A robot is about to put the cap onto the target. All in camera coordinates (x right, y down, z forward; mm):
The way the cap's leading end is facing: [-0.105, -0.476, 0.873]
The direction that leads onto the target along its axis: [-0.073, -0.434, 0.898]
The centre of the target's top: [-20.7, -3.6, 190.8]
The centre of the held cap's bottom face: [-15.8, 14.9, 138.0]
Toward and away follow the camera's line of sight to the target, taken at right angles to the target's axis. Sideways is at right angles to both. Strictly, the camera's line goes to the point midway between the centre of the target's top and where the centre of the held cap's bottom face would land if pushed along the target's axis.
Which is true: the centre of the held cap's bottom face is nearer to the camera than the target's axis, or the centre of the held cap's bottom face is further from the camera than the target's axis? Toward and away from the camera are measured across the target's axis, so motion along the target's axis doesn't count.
Nearer
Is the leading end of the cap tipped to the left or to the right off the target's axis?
Left
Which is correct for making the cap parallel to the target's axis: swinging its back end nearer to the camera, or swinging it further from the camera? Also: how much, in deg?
3° nearer
